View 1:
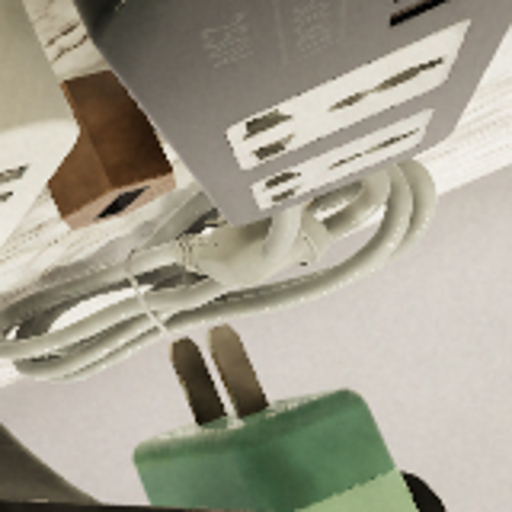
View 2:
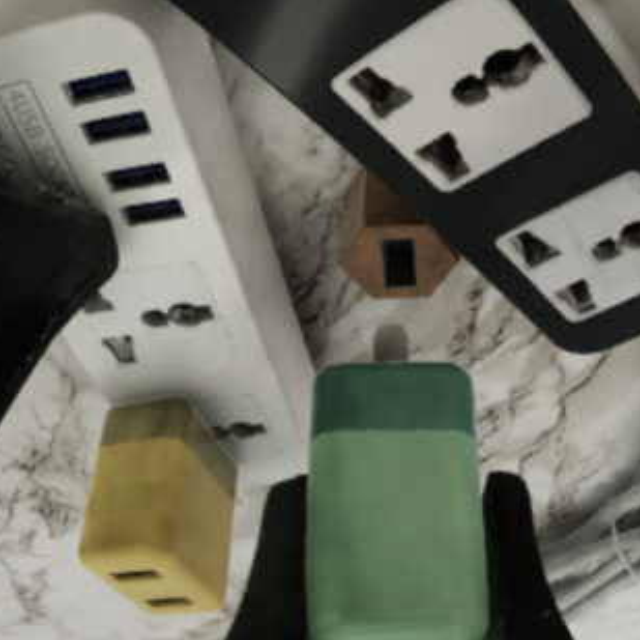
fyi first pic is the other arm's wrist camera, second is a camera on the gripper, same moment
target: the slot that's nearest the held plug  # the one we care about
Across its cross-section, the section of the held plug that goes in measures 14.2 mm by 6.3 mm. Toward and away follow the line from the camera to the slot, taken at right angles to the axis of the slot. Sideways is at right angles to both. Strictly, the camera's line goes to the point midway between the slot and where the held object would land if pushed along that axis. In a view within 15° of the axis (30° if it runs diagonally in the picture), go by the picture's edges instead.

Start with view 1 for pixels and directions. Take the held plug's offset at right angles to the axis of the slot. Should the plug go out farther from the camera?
Yes
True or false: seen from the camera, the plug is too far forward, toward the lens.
True
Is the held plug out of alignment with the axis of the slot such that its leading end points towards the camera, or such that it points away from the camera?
Towards
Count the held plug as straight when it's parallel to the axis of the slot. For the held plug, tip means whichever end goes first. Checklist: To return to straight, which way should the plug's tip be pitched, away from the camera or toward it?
The tip should be pitched 4° away from the camera.
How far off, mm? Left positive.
-3 mm
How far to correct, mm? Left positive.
3 mm
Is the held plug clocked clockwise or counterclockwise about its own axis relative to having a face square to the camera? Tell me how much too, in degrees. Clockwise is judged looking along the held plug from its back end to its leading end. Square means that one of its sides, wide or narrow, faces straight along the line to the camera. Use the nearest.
Clockwise, 34°
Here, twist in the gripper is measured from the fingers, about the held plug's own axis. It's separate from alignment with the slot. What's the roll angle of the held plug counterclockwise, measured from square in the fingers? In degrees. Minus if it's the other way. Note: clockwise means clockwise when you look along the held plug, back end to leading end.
-1
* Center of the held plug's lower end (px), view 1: [196, 332]
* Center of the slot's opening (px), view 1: [120, 203]
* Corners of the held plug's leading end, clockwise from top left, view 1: [165, 343], [187, 335], [231, 321], [207, 329]
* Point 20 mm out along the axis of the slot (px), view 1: [161, 294]
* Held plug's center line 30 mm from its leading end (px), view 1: [265, 493]
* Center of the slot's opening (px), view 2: [398, 264]
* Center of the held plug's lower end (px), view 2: [390, 345]
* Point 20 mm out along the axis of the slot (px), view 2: [398, 333]
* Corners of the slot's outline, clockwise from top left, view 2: [380, 240], [413, 239], [416, 285], [385, 287]
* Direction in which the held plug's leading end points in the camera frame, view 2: [-0.03, -0.90, 0.43]
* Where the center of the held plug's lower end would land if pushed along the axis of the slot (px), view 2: [391, 237]
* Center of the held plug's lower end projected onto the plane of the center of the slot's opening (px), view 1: [131, 189]
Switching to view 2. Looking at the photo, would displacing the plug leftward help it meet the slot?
No
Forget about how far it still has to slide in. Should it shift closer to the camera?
No
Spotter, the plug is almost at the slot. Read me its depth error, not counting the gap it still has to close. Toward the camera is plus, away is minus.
+8 mm
